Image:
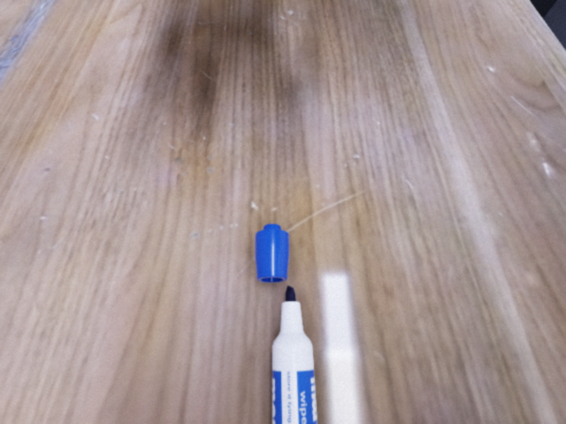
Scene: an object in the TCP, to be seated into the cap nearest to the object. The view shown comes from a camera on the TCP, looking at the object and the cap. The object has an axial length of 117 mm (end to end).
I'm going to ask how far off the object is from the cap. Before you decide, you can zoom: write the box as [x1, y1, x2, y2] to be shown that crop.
[230, 270, 340, 380]
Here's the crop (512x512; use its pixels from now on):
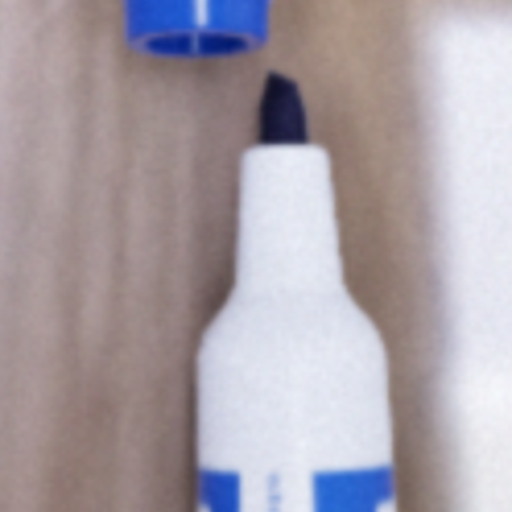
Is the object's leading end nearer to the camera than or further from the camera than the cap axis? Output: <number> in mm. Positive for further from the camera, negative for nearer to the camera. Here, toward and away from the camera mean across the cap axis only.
1.9
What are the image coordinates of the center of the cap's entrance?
(196, 44)
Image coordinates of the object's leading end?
(276, 67)
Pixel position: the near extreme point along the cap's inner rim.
(195, 34)
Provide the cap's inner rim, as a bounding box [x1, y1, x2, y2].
[146, 34, 246, 54]
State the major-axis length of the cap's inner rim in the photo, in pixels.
100 px
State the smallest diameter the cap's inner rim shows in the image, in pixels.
21 px
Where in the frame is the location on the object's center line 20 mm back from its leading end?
(282, 271)
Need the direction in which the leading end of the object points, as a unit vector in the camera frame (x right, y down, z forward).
[-0.02, -0.89, 0.45]
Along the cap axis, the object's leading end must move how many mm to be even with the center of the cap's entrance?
2.1 mm
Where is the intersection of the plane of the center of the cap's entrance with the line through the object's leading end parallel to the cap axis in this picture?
(276, 47)
